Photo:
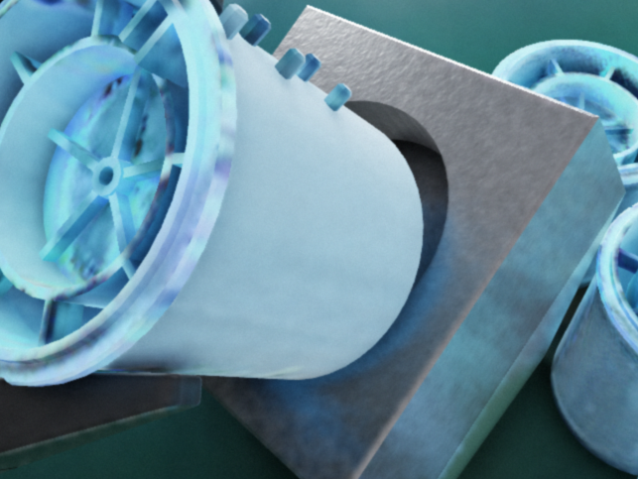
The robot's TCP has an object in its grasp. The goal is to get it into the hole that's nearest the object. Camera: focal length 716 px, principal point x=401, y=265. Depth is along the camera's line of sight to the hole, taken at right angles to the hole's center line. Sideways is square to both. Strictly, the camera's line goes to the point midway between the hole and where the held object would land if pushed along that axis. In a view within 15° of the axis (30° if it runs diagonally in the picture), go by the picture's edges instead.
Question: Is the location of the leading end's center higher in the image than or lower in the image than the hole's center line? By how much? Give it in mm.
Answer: Lower, 6.3 mm
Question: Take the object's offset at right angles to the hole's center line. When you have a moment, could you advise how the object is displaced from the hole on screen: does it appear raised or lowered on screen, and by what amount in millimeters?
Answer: Lowered, 6.3 mm
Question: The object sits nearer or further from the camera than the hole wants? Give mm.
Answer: Nearer, 4.8 mm.
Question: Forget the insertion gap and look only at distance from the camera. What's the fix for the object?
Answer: Move it away from the camera.
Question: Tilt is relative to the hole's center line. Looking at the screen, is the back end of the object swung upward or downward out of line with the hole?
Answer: downward
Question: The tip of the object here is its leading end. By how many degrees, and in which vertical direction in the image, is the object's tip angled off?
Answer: 10° up
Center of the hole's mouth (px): x=322, y=217
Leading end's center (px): x=302, y=242
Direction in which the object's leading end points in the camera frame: [0.45, 0.17, 0.87]
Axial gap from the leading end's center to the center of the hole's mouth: 6.0 mm
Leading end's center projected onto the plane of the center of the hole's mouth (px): x=318, y=254
